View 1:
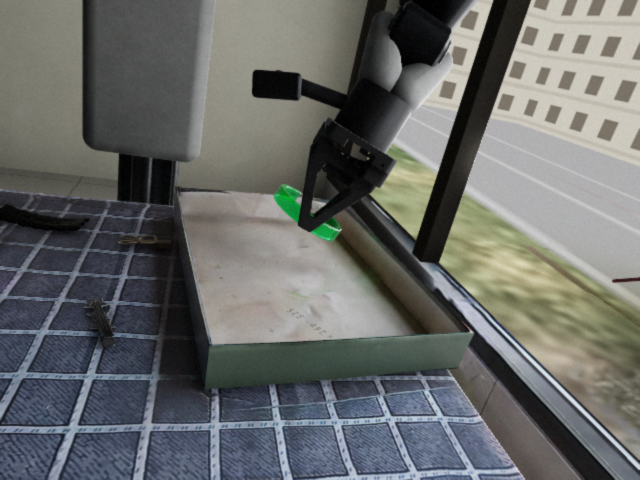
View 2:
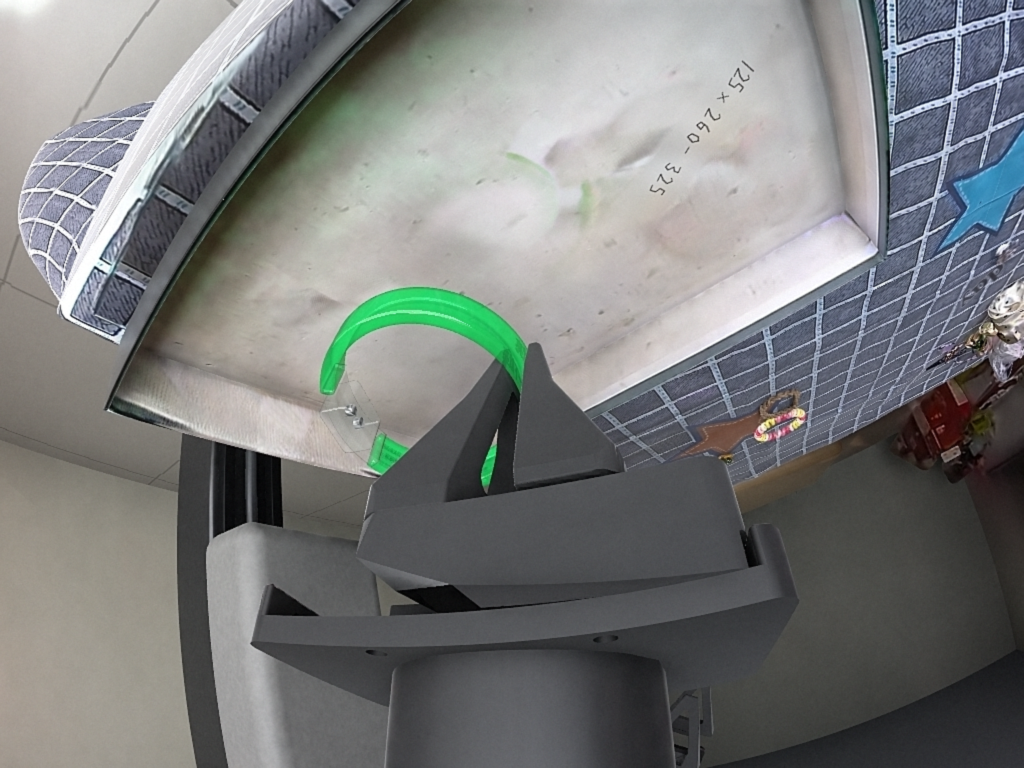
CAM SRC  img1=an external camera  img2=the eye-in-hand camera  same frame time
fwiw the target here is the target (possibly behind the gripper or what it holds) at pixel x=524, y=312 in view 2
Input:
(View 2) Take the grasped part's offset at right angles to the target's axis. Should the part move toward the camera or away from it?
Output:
toward
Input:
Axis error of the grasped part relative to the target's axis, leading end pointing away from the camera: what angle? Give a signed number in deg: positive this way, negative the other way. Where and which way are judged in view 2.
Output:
24
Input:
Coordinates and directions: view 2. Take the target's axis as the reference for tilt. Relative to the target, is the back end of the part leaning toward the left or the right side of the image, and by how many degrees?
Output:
Toward the left side, 11 degrees
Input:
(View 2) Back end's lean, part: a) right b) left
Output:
b
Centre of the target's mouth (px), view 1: (297, 247)
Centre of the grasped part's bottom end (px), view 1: (303, 218)
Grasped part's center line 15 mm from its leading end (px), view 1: (312, 206)
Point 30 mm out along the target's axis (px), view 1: (303, 219)
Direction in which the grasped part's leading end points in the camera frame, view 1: [-0.60, 0.76, 0.23]
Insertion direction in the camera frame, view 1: [-0.21, 0.90, 0.39]
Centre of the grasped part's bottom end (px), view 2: (434, 386)
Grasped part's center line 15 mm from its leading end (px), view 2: (427, 415)
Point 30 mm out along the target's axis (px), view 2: (545, 385)
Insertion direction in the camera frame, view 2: [-0.21, -0.85, 0.48]
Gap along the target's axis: 18 mm
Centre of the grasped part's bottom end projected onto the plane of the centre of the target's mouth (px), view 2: (427, 345)
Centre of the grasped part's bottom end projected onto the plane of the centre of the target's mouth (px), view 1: (300, 233)
